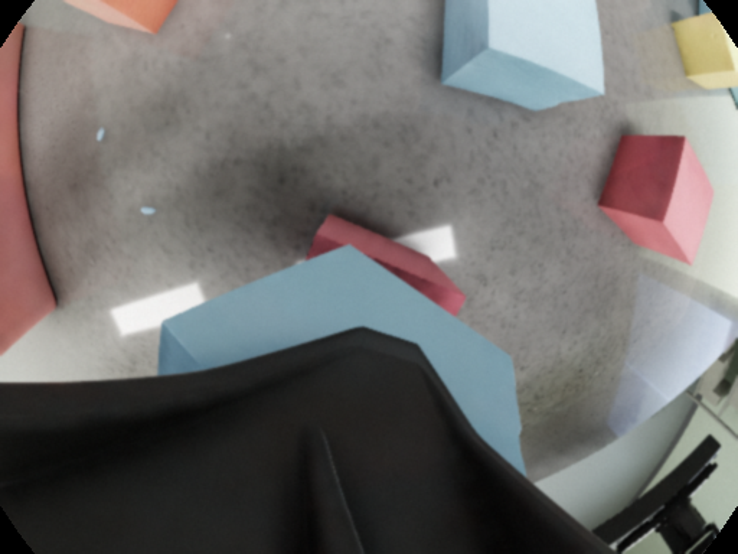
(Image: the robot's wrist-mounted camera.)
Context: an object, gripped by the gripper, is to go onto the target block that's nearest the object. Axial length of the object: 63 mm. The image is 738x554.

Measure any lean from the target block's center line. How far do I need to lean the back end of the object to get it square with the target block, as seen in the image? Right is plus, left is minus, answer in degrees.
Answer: 23°
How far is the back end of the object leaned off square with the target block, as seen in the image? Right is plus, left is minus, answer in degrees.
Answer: -23°
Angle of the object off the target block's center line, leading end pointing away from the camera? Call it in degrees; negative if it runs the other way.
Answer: 7
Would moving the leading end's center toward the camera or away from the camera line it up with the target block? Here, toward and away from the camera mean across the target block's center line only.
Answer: Toward
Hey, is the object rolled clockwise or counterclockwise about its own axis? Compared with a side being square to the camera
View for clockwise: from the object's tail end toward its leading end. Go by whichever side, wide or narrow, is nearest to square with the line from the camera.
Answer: Clockwise
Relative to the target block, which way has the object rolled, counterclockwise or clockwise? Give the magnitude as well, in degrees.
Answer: Clockwise, 6°
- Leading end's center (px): (378, 370)
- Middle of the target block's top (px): (361, 336)
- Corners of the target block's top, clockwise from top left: (314, 231), (467, 296), (396, 410), (264, 367)
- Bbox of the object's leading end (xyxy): [280, 242, 511, 459]
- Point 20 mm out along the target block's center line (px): (363, 367)
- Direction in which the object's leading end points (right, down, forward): [0.34, -0.23, 0.91]
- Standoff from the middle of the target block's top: 18.4 mm
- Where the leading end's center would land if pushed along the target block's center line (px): (374, 341)
